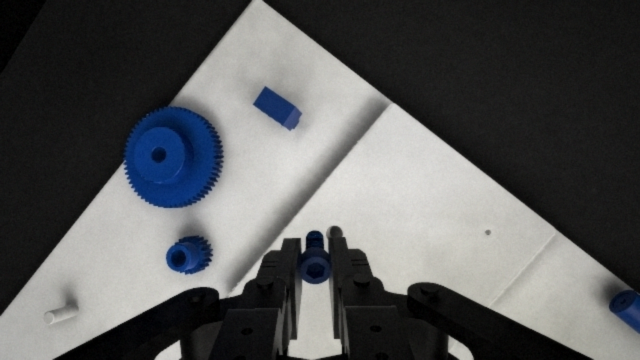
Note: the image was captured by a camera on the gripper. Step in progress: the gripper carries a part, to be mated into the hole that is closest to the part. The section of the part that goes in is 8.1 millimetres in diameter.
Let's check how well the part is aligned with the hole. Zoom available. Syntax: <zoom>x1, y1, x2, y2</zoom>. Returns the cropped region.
<zoom>270, 200, 370, 300</zoom>
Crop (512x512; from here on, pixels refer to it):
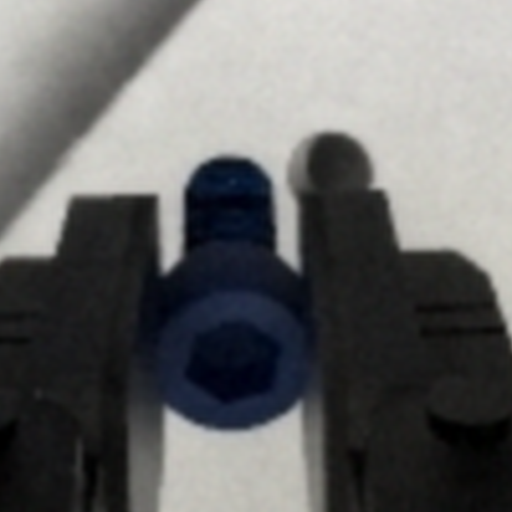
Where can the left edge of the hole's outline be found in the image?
[286, 173]
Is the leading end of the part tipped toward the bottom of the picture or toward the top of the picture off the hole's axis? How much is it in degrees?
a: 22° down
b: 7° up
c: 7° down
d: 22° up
d
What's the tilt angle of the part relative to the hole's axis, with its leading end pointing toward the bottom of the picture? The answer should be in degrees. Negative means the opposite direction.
-22
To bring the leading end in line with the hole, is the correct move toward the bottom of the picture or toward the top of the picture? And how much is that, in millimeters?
0.3 mm down
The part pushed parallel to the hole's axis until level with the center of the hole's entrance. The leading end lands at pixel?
[288, 169]
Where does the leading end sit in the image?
[228, 194]
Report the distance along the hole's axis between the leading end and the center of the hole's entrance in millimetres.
Unclear when looking along the axis: about 29 to 51 mm. A side view would help.
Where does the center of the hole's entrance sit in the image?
[328, 173]
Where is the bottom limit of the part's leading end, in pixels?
[228, 235]
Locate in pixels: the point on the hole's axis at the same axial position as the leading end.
[276, 198]
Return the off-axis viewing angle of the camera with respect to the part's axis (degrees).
27
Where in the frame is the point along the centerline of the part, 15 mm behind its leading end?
[230, 277]
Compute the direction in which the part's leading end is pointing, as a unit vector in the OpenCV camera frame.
[-0.02, -0.32, 0.95]
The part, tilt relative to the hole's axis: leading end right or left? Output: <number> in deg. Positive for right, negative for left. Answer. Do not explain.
-11
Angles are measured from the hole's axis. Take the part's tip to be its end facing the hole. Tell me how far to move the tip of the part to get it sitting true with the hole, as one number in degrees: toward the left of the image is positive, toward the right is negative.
-11°
